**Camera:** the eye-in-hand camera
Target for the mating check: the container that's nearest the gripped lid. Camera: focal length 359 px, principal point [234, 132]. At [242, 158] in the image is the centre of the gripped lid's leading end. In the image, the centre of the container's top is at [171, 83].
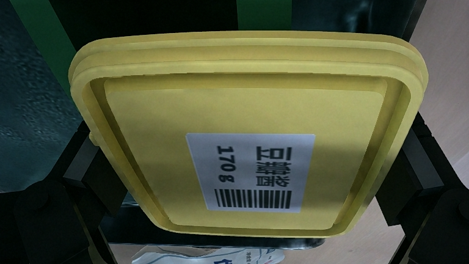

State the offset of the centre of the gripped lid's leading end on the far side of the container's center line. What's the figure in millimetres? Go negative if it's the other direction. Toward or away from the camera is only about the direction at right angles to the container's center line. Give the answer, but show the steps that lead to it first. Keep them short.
Leading end at [242, 158], container at [171, 83]
Gap along the axis ≈ 20.2 mm
Pushed straight on, it lands at [244, 103]
Its miss has a component of 10.6 px further from the camera
Scale that way ≈ 2.22 px/mm
Offset = 10.6 / 2.22 = 4.8 mm
Final answer: 4.8

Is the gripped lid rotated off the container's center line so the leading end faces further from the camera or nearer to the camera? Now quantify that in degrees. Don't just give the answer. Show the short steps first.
Leading end at [242, 158]
10 mm back along its center line: [240, 191]
If it were straight, that would be at [240, 190]
The difference has a component of 0.3 px further from the camera
At about 1.83 px/mm, that's 0.3 / 1.83 = 0.2 mm
Its tail end leans asin(0.2 / 10) = 1° that way, so its leading end points nearer to the camera
Final answer: Nearer, 1 degree

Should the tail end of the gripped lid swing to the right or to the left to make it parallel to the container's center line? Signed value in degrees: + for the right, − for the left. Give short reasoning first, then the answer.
Leading end at [242, 158]
10 mm back along its center line: [240, 191]
If it were straight, that would be at [240, 190]
The difference has a component of 0.3 px to the left
At about 3.78 px/mm, that's 0.3 / 3.78 = 0.1 mm
Its tail end leans asin(0.1 / 10) = 1° that way, so its leading end points to the right
Final answer: 1

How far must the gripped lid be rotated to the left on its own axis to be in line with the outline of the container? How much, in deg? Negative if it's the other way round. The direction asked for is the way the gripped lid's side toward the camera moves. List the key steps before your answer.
Across its leading end, its midline runs from [108, 156] to [384, 160]
Matched to the container, that would run from [107, 154] to [383, 162]
So it's rolled about 1° to the left
Final answer: -1
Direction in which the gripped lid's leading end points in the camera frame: [0.06, -0.81, 0.59]
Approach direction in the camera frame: [0.05, -0.80, 0.60]
